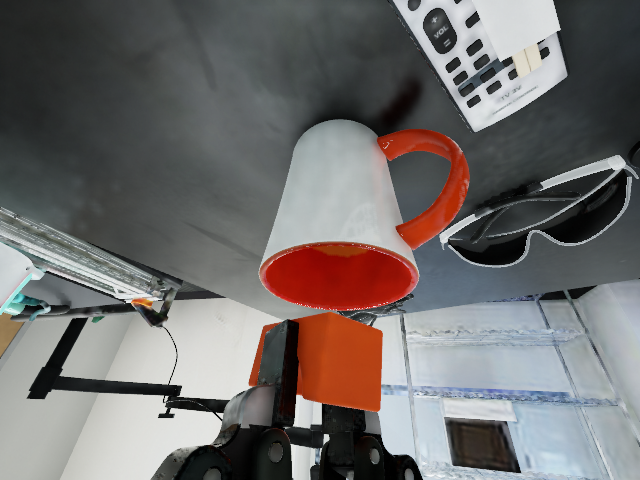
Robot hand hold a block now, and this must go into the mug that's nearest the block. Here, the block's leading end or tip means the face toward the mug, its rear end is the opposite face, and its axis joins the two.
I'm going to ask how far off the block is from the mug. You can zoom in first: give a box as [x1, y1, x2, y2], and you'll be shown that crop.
[170, 40, 520, 390]
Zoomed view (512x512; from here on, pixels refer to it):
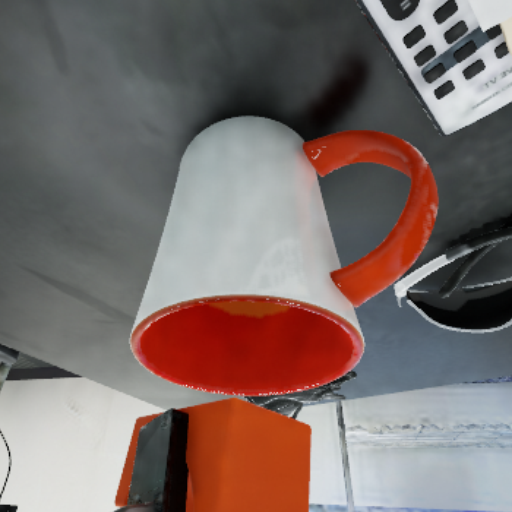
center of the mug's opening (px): (244, 359)
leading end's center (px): (213, 420)
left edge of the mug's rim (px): (139, 355)
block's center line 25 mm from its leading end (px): (199, 504)
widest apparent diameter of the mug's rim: 217 px
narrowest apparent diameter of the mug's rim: 91 px
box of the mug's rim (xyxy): [138, 303, 355, 394]
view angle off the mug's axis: 66°
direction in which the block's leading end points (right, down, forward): [0.16, -0.85, 0.51]
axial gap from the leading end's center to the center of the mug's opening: 26.8 mm
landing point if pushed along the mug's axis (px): (217, 347)
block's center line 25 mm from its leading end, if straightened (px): (208, 505)

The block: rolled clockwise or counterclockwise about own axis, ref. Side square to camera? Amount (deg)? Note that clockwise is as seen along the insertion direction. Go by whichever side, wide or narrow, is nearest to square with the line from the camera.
clockwise, 33°

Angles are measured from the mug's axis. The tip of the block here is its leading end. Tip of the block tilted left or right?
Right

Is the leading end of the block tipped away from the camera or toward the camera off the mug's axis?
toward

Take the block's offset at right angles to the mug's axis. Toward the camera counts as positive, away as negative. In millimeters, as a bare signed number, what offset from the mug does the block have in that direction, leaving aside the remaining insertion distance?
10.2

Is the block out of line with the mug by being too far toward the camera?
Yes
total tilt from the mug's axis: 7°
